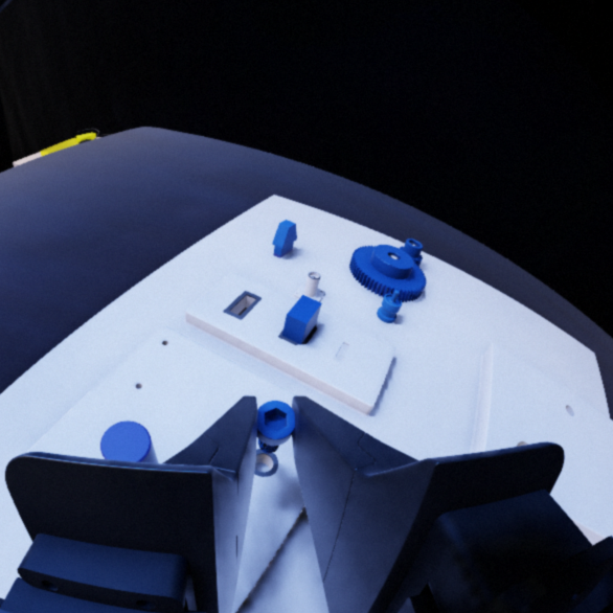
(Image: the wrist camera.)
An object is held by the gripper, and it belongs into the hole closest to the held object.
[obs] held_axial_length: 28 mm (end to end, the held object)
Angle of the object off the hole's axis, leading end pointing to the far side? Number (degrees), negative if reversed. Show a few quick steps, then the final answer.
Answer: If it were straight, the object would be seen about 28° from end-on
It's seen about 15° from end-on
Its back end leans 28 - 15 = 13° to the near side, so its leading end points to the far side
Final answer: +13
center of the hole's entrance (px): [263, 462]
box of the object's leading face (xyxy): [258, 432, 279, 453]
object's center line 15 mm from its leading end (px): [272, 431]
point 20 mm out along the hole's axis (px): [269, 440]
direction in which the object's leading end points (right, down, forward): [0.03, 0.48, 0.88]
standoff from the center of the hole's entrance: 18.2 mm
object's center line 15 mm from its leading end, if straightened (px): [274, 422]
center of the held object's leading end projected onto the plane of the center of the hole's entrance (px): [262, 462]
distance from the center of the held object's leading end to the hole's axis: 0.2 mm
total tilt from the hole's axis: 13 deg
